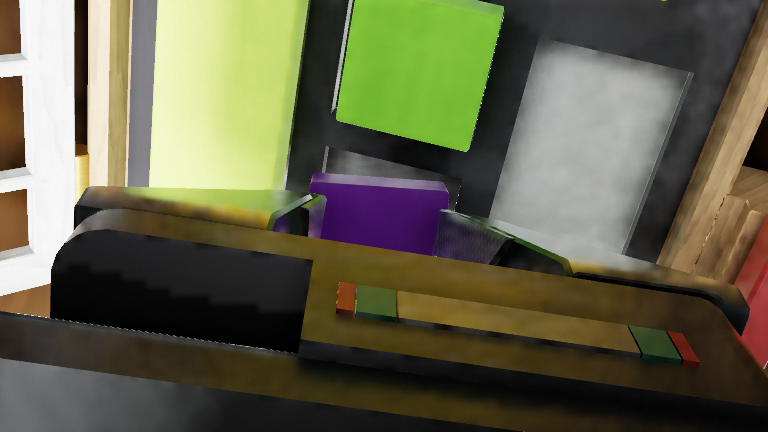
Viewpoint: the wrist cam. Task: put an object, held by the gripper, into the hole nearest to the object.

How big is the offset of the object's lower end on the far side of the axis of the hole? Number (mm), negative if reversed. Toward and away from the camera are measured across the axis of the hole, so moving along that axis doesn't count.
0
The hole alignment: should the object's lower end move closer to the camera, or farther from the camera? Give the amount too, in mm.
0 mm
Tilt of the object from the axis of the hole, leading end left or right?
Left
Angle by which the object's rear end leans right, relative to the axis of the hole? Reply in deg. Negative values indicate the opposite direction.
6
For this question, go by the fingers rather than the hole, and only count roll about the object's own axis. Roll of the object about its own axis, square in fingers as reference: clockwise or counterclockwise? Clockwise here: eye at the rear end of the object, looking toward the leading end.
Counterclockwise
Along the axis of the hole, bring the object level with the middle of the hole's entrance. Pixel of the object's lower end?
[381, 220]
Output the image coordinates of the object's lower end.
[373, 240]
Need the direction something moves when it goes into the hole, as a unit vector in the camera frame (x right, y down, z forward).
[0.18, -0.47, 0.87]
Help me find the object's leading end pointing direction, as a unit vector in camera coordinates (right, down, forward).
[-0.03, -0.23, 0.97]
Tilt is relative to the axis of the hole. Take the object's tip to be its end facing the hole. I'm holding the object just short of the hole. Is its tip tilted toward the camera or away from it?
Away from the camera.
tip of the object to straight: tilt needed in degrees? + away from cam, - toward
-18°
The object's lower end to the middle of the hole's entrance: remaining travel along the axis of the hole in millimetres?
9 mm
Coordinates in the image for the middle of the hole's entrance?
[381, 222]
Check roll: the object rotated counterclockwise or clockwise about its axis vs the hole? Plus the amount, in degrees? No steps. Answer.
7° counterclockwise
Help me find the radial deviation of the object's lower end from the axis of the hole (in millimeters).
0
